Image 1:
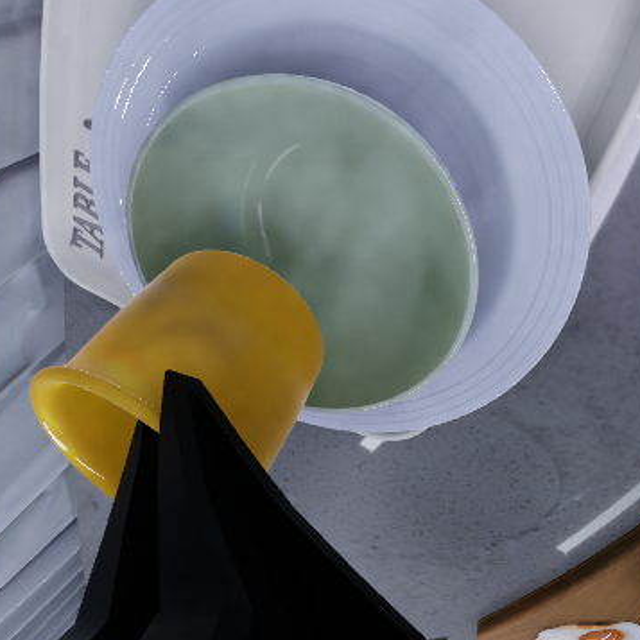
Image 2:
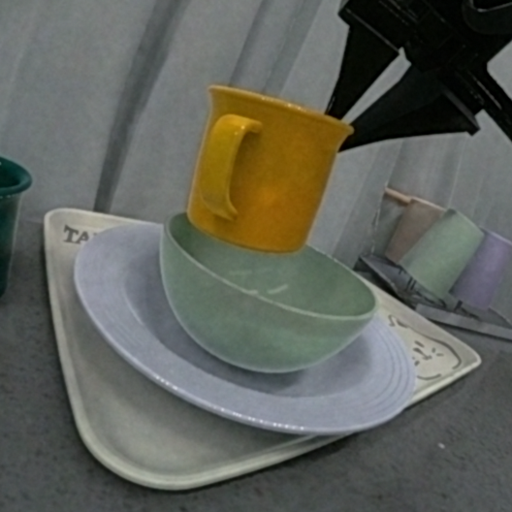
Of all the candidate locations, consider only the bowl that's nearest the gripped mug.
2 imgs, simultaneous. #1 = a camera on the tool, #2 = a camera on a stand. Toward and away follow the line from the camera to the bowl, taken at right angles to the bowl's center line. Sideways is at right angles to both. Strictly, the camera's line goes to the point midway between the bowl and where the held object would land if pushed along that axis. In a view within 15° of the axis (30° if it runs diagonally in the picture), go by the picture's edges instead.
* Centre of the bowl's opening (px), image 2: (275, 256)
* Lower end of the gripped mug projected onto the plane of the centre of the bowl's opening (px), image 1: (253, 310)
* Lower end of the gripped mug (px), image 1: (239, 326)
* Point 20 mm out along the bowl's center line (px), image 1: (259, 296)
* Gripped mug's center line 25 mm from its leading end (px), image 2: (258, 186)
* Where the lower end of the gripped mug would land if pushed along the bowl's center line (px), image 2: (238, 247)
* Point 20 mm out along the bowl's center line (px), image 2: (287, 225)
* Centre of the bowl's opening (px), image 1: (281, 269)
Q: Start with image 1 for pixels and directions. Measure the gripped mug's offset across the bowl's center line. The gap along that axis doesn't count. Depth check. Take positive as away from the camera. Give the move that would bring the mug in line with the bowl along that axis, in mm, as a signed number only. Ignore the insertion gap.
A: -24.2
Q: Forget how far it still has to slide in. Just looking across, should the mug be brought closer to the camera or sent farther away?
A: closer
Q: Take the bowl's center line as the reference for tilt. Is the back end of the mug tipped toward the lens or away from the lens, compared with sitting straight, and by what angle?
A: Away from the lens, 6°
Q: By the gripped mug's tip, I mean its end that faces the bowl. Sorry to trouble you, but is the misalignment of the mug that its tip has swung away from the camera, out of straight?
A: No
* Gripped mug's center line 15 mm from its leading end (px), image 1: (220, 352)
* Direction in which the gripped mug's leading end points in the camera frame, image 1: [0.51, -0.65, 0.57]
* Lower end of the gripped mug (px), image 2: (246, 229)
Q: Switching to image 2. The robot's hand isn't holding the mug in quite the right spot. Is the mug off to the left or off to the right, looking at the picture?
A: It's off to the left.
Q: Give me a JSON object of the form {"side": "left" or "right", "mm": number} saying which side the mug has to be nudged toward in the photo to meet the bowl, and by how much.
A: {"side": "right", "mm": 21.5}
